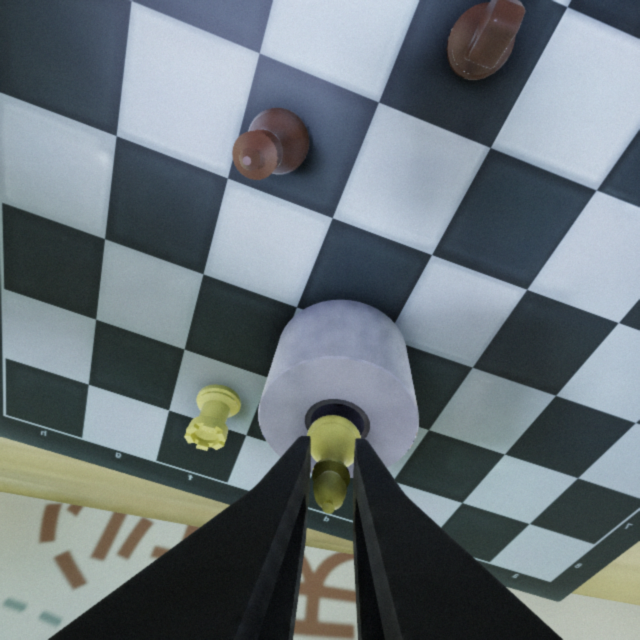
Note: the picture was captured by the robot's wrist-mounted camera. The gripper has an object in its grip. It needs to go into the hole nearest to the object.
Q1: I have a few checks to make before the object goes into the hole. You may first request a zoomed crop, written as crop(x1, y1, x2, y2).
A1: crop(190, 330, 430, 570)
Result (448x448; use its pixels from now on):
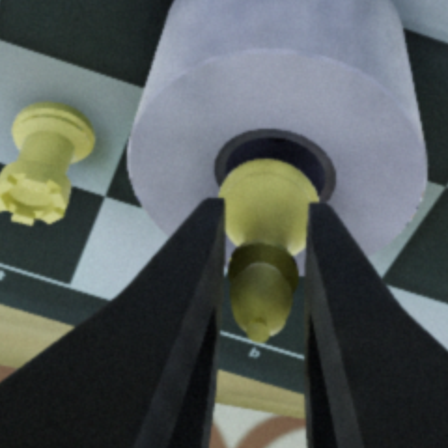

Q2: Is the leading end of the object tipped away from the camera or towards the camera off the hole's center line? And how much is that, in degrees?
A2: Away, 17.5°

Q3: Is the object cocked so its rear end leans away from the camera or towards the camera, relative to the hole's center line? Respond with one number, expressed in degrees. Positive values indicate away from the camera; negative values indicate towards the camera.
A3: -17.5

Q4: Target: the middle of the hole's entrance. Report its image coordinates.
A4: (274, 175)

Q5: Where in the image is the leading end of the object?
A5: (269, 203)

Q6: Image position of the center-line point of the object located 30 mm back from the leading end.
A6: (264, 319)

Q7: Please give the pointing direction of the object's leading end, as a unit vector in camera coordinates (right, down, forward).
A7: [0.05, -0.20, 0.98]

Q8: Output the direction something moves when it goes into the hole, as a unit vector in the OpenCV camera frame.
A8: [0.08, -0.48, 0.87]

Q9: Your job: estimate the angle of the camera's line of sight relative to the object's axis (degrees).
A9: 27.7°

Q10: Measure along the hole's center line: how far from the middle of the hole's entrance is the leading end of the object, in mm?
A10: 6.9 mm

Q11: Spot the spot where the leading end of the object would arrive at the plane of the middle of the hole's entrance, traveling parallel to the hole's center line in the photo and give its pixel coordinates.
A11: (271, 174)

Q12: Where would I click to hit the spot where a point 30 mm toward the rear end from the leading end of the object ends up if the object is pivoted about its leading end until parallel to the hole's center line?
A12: (257, 373)
